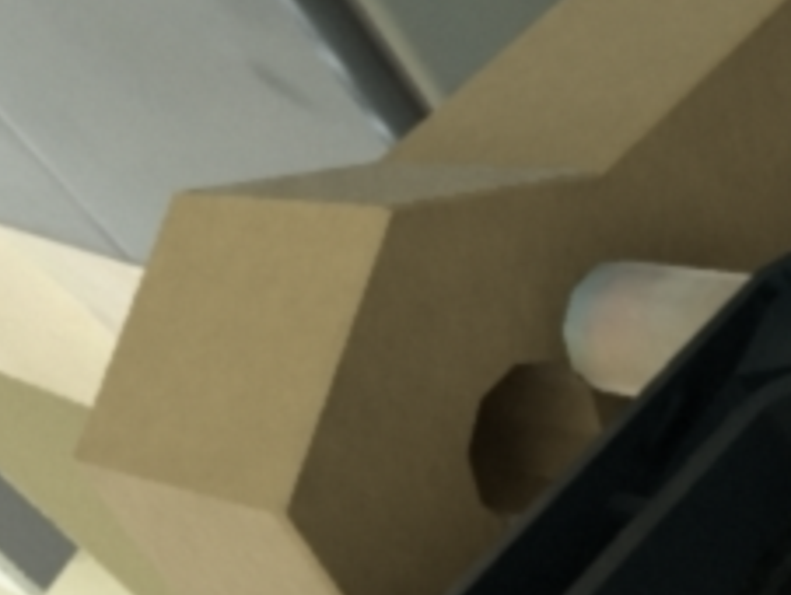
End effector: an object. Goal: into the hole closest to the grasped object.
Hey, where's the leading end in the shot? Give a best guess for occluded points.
[605, 323]
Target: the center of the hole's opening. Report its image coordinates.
[536, 444]
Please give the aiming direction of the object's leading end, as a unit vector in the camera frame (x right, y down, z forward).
[-0.66, -0.06, 0.75]
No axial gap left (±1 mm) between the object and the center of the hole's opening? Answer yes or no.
Yes
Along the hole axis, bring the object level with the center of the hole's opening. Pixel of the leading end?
[599, 323]
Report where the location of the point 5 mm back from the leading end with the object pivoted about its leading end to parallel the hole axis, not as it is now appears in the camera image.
[665, 331]
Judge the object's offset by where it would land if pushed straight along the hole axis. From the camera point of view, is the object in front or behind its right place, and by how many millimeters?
Behind, 3.1 mm
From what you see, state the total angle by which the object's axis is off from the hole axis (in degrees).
1
